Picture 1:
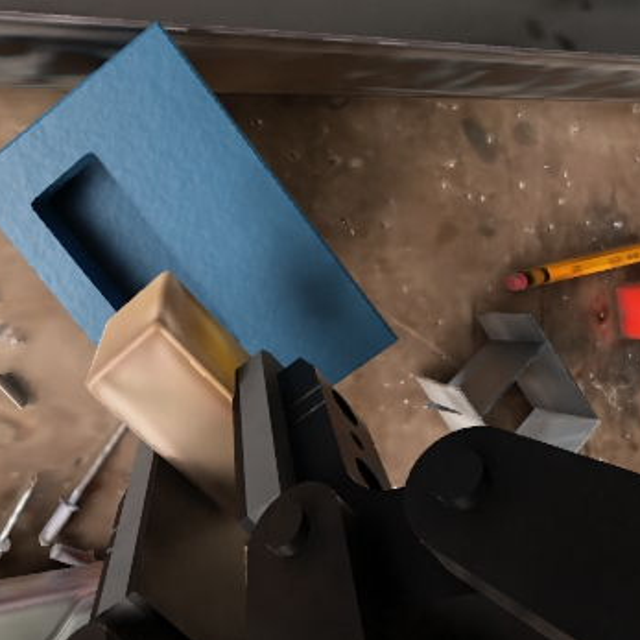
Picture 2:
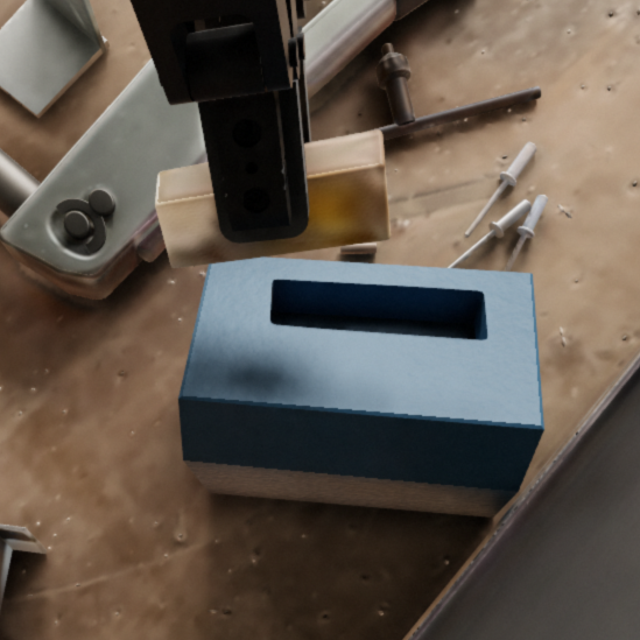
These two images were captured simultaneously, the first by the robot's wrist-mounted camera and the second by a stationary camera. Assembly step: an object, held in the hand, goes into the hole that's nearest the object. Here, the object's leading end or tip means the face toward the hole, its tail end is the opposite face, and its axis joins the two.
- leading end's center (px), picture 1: (234,394)
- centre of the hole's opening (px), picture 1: (138,276)
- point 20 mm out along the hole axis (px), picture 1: (122,295)
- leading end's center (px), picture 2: (277,239)
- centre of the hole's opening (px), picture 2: (376,307)
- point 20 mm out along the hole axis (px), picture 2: (385,250)
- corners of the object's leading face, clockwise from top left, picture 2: (176,236), (389,205), (390,241), (167,271)
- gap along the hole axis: 27.8 mm
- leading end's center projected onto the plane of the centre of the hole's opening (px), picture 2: (273,319)
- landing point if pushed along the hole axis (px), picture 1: (235,348)

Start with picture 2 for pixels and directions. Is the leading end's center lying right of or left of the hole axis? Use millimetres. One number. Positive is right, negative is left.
-29.2

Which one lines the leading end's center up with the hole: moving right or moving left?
right

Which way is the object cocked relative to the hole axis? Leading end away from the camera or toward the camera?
toward

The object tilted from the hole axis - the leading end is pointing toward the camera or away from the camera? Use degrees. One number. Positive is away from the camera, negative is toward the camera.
-5.1

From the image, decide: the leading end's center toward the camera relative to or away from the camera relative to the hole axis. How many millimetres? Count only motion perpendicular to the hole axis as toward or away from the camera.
7.8 mm toward

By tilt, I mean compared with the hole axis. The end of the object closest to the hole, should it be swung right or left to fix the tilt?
It should be swung left.

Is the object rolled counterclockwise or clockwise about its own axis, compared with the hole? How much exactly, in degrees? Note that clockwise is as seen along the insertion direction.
2.5° counterclockwise

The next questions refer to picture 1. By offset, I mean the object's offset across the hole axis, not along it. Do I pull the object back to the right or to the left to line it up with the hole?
left

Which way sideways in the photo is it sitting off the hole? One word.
right

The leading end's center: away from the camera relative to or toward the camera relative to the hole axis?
away

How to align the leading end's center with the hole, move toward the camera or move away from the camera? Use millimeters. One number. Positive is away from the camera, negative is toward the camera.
-9.4
